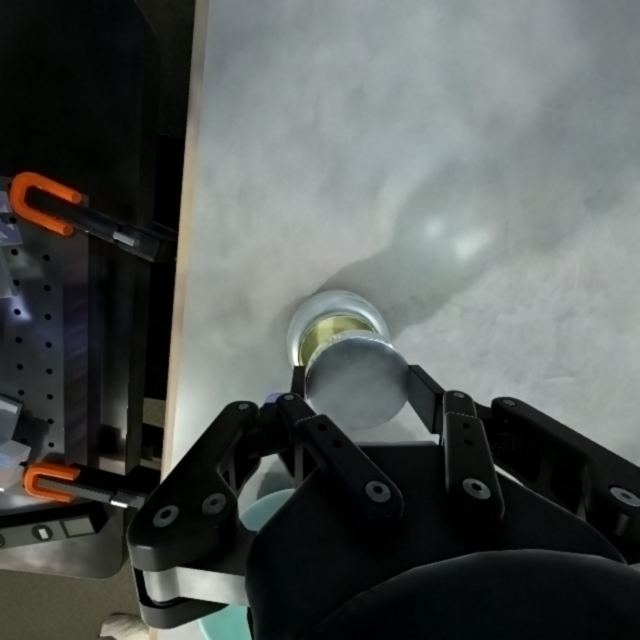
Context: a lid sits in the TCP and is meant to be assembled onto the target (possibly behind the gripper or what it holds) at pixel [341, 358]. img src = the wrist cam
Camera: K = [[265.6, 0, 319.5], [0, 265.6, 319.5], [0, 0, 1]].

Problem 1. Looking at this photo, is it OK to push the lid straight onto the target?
Not yet. Tilt the lid's rear end 5.3 deg toward the camera, pivoting on its leading end. Move the lid 4.8 mm left and 11.0 mm toward the camera. Then slide it straight on.
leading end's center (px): x=355, y=376
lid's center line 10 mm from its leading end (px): x=358, y=384
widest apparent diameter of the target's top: 88 px
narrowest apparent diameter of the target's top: 83 px
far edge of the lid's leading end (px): x=368, y=416
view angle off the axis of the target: 20.6 deg
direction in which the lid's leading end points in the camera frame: [-0.02, -0.30, 0.95]
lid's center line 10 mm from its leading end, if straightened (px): x=358, y=383
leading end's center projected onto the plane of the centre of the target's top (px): x=353, y=370
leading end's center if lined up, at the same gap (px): x=343, y=363
